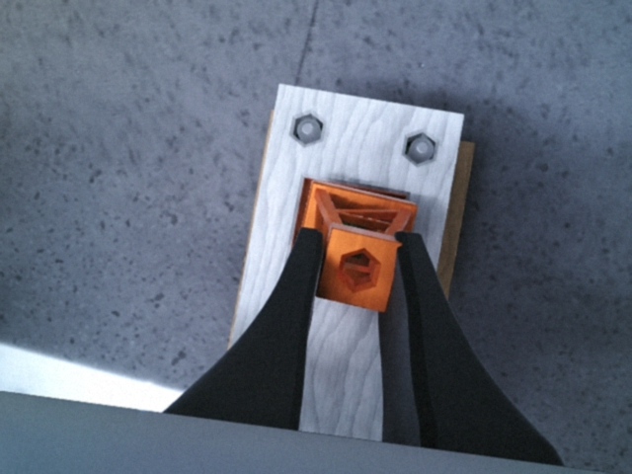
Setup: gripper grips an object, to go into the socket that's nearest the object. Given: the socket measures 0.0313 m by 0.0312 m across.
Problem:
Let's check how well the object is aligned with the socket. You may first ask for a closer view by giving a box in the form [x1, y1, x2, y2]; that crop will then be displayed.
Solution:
[220, 120, 460, 360]
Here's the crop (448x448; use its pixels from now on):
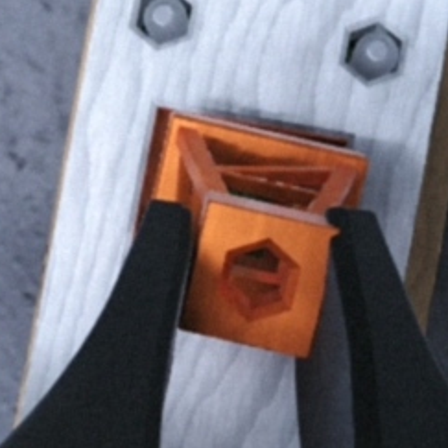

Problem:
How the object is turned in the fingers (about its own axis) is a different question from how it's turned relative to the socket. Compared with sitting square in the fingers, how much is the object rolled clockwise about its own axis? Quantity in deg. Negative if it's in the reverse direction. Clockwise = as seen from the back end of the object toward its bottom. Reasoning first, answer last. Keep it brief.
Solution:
Across its bottom, its midline runs from [150, 203] to [339, 246]
Square in the fingers, that would run from [148, 213] to [341, 235]
So it's rolled about 6° clockwise
So: 6

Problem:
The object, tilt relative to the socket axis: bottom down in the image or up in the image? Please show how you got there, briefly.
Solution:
Bottom at [245, 224]
30 mm back along its center line: [254, 263]
If it were straight, that would be at [241, 216]
The difference has a component of 46.6 px down in the image
At about 7.55 px/mm, that's 46.6 / 7.55 = 6.2 mm
Its back end leans asin(6.2 / 30) = 12° that way, so its bottom points up in the image
So: up

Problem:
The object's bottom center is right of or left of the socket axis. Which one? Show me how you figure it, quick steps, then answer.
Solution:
Bottom at [245, 224], socket at [234, 217]
Gap along the axis ≈ 5.3 mm
Pushed straight in, it lands at [245, 225]
Its miss has a component of 10.9 px right
Scale that way ≈ 6.31 px/mm
Offset = 10.9 / 6.31 = 1.7 mm
So: right

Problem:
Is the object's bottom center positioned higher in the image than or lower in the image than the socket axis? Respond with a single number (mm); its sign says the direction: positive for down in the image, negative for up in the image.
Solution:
1.3

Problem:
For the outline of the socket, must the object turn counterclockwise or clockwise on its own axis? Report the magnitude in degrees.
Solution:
3° counterclockwise

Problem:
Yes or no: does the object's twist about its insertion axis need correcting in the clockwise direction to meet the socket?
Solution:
No

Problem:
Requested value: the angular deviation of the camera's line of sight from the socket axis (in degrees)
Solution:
3

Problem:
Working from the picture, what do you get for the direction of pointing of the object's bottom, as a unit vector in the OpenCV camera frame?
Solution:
[0.01, -0.16, 0.99]

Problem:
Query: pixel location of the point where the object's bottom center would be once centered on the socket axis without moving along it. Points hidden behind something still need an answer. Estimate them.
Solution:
[233, 216]
